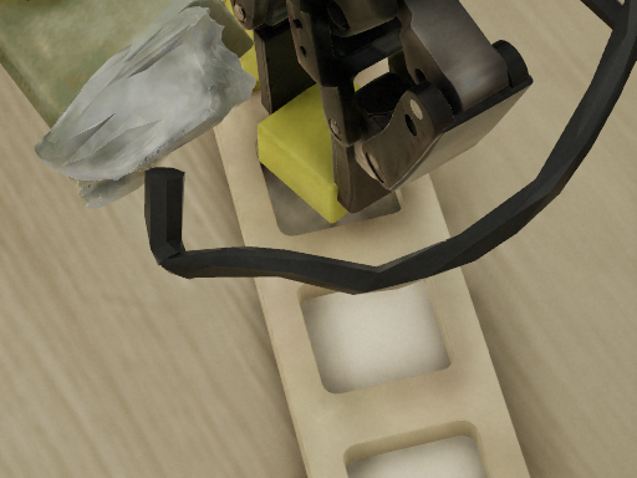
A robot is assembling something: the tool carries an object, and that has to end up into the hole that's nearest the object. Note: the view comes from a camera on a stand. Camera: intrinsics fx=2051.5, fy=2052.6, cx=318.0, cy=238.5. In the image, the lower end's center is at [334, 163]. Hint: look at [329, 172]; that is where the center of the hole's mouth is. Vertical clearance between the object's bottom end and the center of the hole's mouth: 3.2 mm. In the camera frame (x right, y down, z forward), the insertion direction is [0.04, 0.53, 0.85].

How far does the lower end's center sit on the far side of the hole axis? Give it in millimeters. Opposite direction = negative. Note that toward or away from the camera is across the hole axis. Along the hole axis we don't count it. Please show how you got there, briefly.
Lower end at [334, 163], hole at [329, 172]
Gap along the axis ≈ 3.2 mm
Pushed straight in, it lands at [334, 169]
Its miss has a component of 2.8 px away from the camera
Scale that way ≈ 2.96 px/mm
Offset = 2.8 / 2.96 = 0.9 mm
Final answer: +0.9
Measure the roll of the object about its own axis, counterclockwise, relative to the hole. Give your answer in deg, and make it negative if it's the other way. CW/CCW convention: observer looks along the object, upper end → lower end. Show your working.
Across its lower end, its midline runs from [294, 193] to [373, 133]
Matched to the hole, that would run from [281, 173] to [387, 152]
So it's rolled about 29° counterclockwise
Final answer: +29
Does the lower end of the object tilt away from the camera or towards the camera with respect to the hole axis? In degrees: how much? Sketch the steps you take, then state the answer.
If it were straight, the object would be seen about 34° from end-on
It's seen about 37° from end-on
Its upper end leans 37 - 34 = 3° away from the camera, so its lower end points towards the camera
Final answer: towards, 3 degrees
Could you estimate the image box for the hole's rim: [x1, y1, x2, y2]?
[252, 109, 407, 238]
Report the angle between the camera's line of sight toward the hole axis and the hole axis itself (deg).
34 degrees
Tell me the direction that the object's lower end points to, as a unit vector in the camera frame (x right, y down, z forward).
[0.00, 0.57, 0.82]
